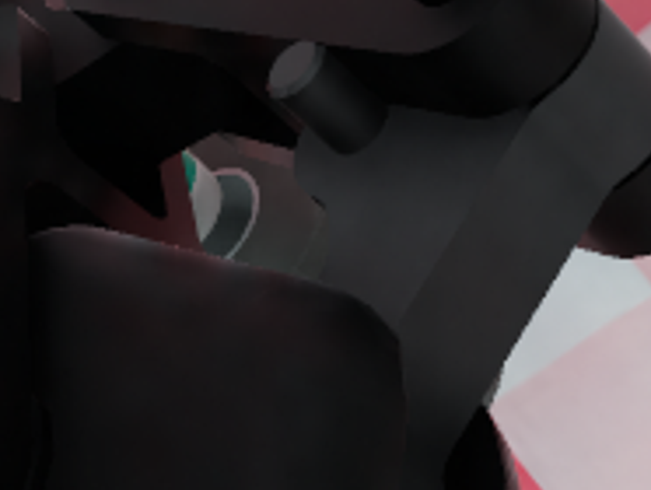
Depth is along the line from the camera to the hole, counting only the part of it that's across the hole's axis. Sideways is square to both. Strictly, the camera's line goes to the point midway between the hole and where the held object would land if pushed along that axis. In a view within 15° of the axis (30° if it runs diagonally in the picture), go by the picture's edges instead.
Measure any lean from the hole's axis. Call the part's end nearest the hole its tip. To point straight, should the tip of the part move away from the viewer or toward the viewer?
away
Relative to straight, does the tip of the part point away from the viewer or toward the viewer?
toward
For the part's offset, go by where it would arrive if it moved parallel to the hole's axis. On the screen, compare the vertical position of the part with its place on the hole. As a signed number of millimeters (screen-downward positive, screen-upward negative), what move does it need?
-1.5 mm
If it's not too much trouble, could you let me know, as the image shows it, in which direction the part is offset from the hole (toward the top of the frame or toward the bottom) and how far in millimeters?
Toward the bottom of the frame, 1.5 mm
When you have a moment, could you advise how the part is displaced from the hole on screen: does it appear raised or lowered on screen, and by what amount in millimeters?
Lowered, 1.5 mm
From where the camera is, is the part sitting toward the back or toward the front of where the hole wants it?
back
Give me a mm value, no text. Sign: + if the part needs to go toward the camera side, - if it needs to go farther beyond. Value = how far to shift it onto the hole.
1.8
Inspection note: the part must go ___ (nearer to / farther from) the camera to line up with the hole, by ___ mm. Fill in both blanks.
Nearer to, 1.8 mm
